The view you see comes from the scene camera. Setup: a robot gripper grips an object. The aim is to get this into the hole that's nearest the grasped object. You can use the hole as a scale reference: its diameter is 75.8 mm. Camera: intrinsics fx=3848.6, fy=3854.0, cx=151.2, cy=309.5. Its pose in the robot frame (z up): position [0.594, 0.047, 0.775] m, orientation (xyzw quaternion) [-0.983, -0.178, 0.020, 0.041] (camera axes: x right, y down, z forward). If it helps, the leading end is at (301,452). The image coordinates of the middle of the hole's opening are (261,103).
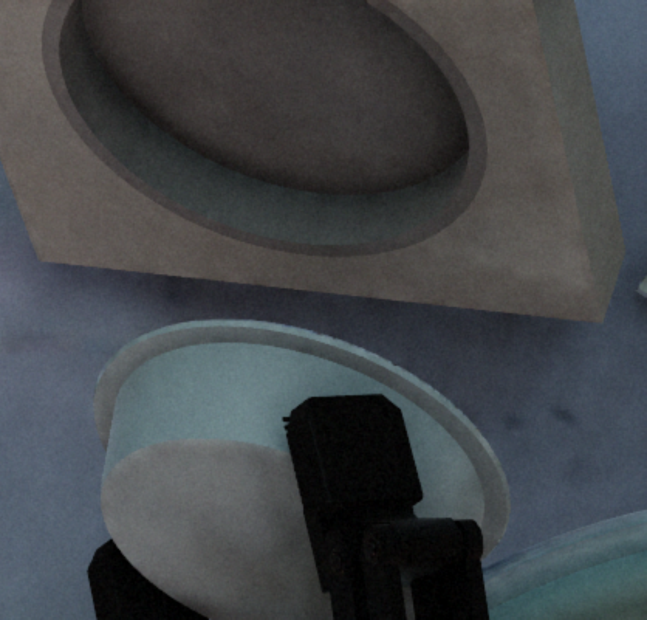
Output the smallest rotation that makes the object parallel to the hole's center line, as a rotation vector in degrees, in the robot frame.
[0, 0, -1]

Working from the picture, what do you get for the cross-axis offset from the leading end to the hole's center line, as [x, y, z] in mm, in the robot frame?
[-28.2, 6.1, 10.5]

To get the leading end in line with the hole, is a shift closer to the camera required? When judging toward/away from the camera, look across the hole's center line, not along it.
yes

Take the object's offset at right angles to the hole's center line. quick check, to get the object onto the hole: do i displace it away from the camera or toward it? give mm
toward the camera, 11 mm

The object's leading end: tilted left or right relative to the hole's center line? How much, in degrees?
1 degree left

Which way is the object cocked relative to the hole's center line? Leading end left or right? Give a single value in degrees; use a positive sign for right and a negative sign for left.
-1

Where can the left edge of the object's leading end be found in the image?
(98,375)

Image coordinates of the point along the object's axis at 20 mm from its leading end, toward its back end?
(268,546)

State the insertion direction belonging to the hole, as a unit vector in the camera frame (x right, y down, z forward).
[0.32, -0.76, 0.57]

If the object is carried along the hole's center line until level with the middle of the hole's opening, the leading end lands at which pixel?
(397,198)
